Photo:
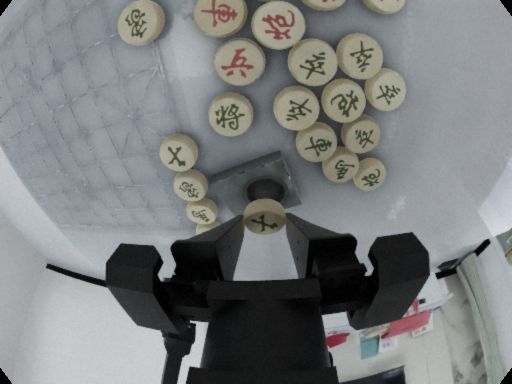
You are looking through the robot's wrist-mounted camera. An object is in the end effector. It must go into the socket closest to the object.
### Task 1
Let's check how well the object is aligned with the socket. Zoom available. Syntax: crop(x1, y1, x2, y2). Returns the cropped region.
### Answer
crop(210, 150, 310, 250)
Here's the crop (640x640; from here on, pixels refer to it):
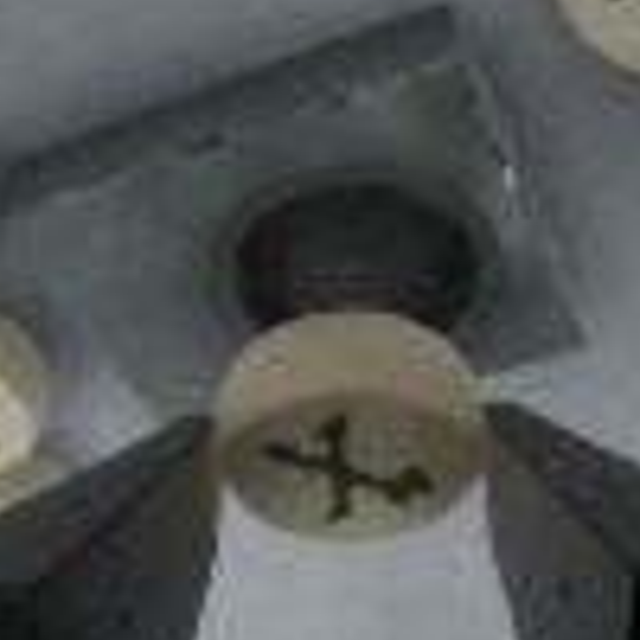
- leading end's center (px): [349, 395]
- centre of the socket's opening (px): [355, 279]
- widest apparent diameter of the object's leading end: 253 px
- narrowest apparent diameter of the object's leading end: 164 px
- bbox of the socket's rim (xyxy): [231, 184, 478, 362]
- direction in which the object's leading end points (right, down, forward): [0.02, -0.70, 0.72]
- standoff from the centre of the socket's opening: 28.6 mm
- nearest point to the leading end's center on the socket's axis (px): [356, 419]
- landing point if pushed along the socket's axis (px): [349, 254]
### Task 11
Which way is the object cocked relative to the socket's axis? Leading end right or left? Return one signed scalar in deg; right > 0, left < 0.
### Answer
-1
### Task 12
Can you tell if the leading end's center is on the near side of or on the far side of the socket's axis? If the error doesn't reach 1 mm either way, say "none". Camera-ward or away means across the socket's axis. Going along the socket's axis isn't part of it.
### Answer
near side
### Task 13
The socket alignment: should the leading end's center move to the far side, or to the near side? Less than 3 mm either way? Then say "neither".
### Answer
far side
